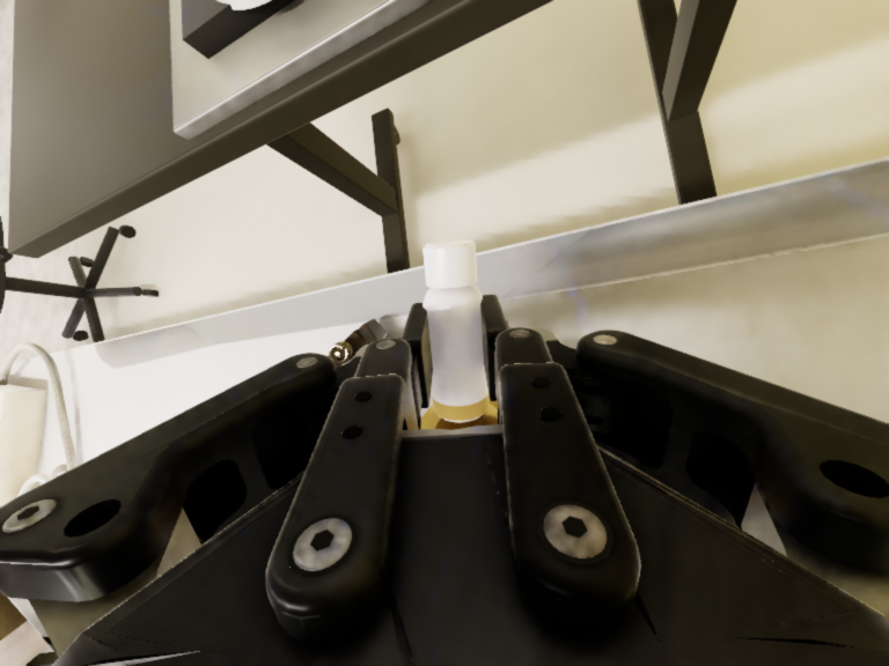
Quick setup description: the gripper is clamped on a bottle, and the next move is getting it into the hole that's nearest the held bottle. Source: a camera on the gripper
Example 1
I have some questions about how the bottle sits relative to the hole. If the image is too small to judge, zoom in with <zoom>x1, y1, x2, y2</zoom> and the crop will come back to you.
<zoom>290, 170, 600, 480</zoom>
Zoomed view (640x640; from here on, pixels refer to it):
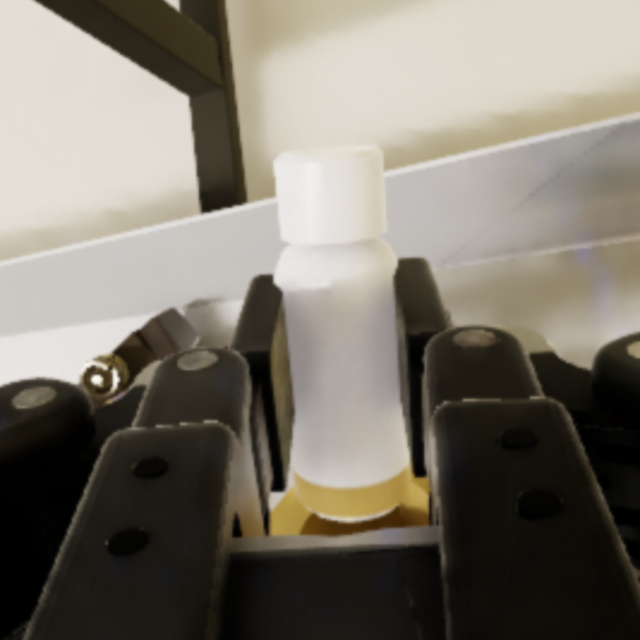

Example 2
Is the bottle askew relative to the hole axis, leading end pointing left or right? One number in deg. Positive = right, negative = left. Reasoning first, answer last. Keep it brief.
Leading end at (353, 495)
50 mm back along its center line: (333, 230)
If it were straight, that would be at (254, 256)
The difference has a component of 84.5 px right
At about 6.12 px/mm, that's 84.5 / 6.12 = 13.8 mm
Its back end leans asin(13.8 / 50) = 16° that way, so its leading end points left
=> -16

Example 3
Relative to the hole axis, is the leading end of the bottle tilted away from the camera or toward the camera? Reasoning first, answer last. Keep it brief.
If it were straight, the bottle would be seen about 55° from end-on
It's seen about 60° from end-on
Its back end leans 60 - 55 = 5° away from the camera, so its leading end points toward the camera
=> Toward

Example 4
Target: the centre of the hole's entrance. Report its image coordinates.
(364, 524)

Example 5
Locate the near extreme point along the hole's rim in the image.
(383, 569)

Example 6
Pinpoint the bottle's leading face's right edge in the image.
(407, 487)

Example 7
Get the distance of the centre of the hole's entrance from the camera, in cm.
14.9 cm

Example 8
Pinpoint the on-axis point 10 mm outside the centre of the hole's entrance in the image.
(347, 483)

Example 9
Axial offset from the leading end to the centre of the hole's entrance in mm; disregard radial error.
7.0 mm

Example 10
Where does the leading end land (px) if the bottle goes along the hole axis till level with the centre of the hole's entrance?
(365, 523)
